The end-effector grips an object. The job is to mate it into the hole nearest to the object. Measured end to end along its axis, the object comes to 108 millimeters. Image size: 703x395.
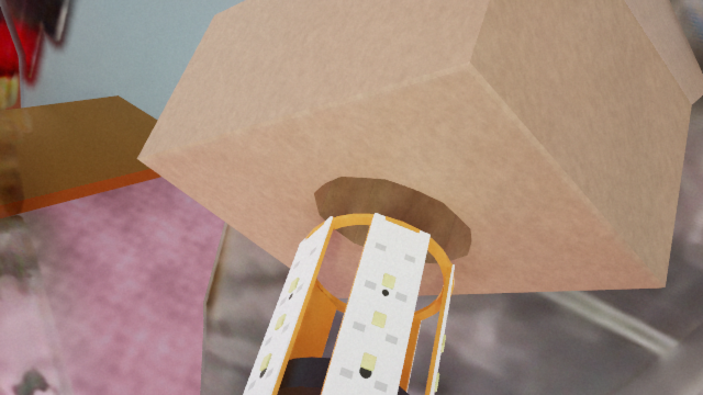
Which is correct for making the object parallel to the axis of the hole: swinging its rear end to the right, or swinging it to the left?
left
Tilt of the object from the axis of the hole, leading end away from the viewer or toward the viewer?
away
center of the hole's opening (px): (391, 223)
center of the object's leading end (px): (376, 270)
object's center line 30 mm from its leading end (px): (349, 369)
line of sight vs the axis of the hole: 64°
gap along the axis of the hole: 13.0 mm
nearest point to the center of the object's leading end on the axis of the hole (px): (376, 267)
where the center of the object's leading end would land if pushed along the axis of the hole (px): (391, 226)
